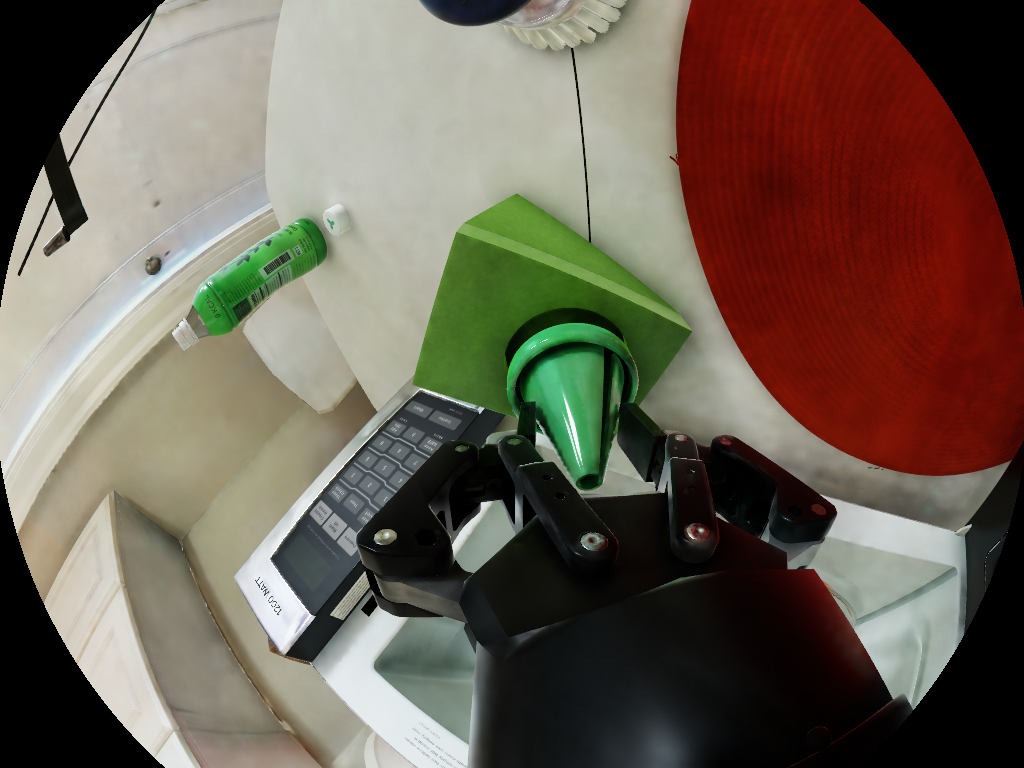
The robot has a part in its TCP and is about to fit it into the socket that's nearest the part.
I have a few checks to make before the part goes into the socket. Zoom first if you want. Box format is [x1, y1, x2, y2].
[400, 200, 720, 520]
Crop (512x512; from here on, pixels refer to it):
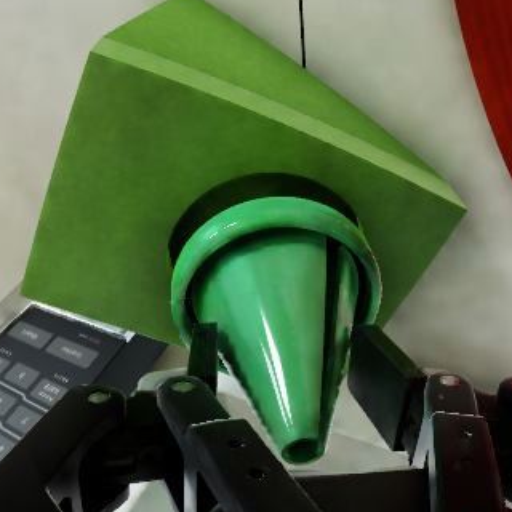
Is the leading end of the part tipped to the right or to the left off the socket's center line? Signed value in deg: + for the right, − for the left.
-1
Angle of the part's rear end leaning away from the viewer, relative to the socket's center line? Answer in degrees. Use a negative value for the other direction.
-1
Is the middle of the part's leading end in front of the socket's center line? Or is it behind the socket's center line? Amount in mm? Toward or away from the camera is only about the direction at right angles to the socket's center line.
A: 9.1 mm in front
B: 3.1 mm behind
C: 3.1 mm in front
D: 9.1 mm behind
B
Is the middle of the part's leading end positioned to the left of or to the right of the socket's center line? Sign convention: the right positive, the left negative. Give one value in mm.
1.3
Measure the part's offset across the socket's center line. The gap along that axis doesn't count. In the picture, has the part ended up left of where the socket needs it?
No
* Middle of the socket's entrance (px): [267, 264]
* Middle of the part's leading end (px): [275, 288]
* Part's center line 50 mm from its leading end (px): [294, 396]
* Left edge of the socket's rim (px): [169, 279]
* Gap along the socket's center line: 10.6 mm
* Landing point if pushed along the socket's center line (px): [272, 270]
